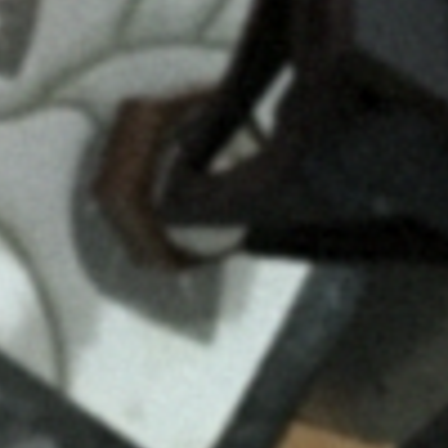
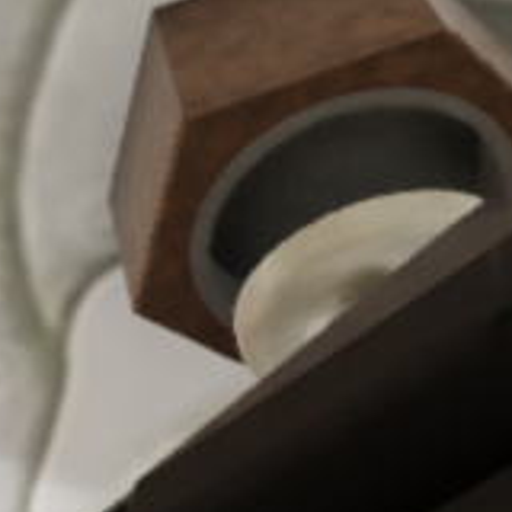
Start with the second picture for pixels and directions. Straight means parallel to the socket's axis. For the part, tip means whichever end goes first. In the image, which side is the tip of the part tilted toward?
Right
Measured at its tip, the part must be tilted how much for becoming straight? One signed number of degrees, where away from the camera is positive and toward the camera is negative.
+8°
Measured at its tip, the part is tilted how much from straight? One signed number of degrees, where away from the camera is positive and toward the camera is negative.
-8°
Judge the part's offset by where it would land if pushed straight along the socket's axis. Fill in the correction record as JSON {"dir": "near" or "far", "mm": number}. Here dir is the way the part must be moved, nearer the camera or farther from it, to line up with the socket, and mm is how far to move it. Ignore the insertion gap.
{"dir": "near", "mm": 3.5}
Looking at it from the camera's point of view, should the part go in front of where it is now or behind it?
front
